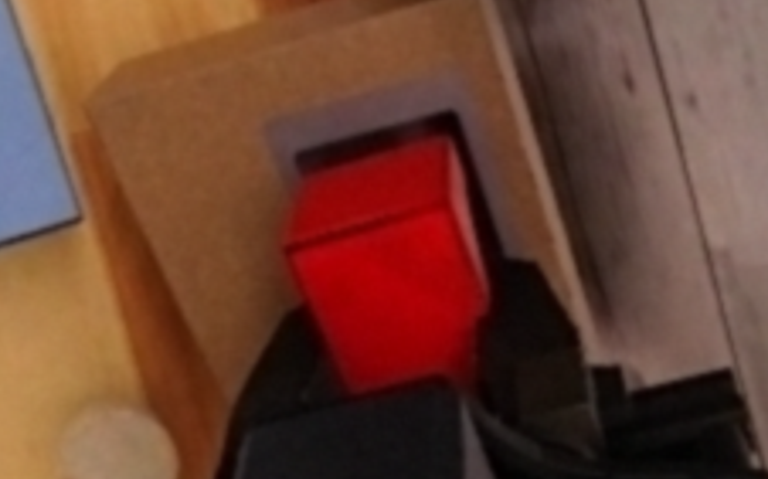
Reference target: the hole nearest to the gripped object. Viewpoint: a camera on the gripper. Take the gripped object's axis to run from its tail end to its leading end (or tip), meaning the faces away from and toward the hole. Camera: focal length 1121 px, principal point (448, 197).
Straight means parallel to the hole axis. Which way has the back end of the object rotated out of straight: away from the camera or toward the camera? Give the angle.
Toward the camera, 3°

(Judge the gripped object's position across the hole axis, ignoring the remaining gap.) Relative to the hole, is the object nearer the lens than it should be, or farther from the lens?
Nearer

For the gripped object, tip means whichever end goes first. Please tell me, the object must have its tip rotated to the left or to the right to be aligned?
To the right.

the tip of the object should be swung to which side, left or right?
right

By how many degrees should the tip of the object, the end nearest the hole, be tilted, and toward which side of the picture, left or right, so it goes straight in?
3° to the right
